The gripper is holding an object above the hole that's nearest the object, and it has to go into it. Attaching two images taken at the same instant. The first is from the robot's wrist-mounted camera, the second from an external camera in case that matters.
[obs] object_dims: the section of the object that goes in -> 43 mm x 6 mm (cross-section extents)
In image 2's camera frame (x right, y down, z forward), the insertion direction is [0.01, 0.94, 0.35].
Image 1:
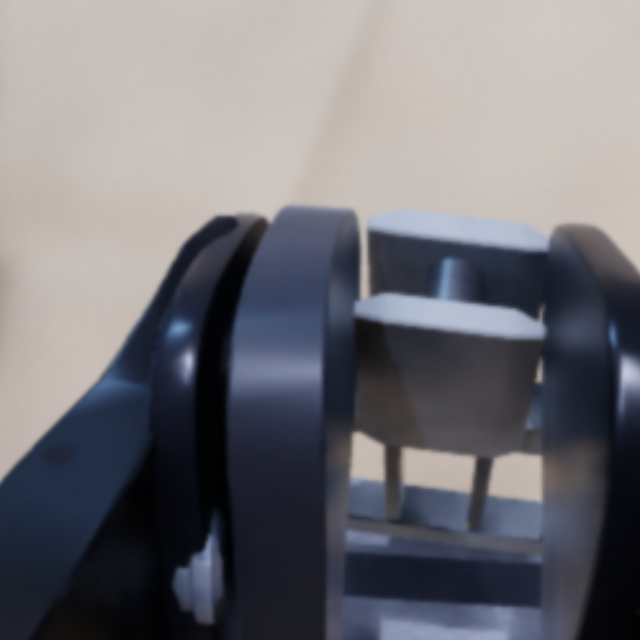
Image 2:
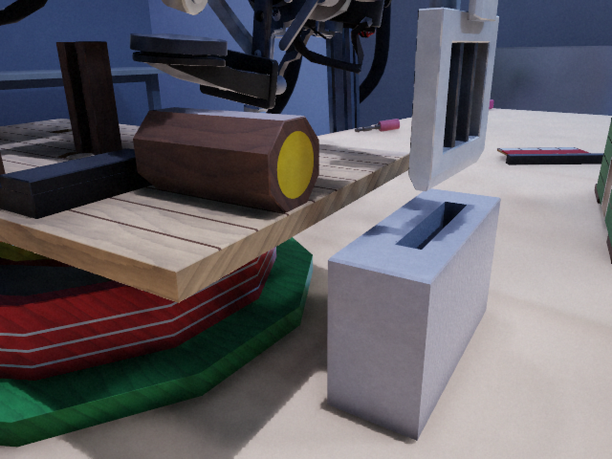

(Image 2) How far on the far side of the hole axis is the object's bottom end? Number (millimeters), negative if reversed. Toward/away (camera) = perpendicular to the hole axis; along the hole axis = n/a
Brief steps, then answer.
Image 2: lower end at [449, 174], hole at [435, 222]
Image 1: lower end at [432, 531], hole at [442, 580]
Let g be the gap along the axis, d the offset away from image 2's camera, and s the offset to the right in image 2
s ≈ 2.7 mm
In image 2 it looks 13.7 mm out along the axis: 0.95 g + 0.32 d = 13.7
In image 1 it looks -2.0 mm across the axis (right is positive): -0.95 d - 0.31 s = -2.0
Solving: g = 14.0 mm, d = 1.2 mm
Final answer: 1.2
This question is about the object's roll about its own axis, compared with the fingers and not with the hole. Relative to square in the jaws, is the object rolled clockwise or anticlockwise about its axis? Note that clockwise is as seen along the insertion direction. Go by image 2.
clockwise
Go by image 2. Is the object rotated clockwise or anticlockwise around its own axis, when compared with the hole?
clockwise
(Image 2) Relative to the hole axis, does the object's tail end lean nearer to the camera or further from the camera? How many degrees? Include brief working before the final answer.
If it were straight, the object would be seen about 77° from end-on
It's seen about 76° from end-on
Its tail end leans 77 - 76 = 1° nearer to the camera, so its lower end points further from the camera
Final answer: nearer, 1 deg
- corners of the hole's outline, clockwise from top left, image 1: [300, 547], [586, 566], [585, 610], [295, 591]
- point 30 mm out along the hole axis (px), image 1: [450, 504]
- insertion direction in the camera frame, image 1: [0.00, 0.52, 0.85]
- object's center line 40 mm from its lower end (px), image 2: [462, 21]
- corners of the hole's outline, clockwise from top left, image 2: [394, 244], [445, 201], [467, 204], [421, 249]
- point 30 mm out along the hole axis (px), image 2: [443, 118]
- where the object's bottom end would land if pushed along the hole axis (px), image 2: [444, 221]
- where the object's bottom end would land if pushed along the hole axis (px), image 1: [430, 565]
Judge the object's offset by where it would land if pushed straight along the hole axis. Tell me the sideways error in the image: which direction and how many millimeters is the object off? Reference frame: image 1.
Left, 2.0 mm
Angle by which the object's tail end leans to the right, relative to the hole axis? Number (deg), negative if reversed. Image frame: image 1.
0
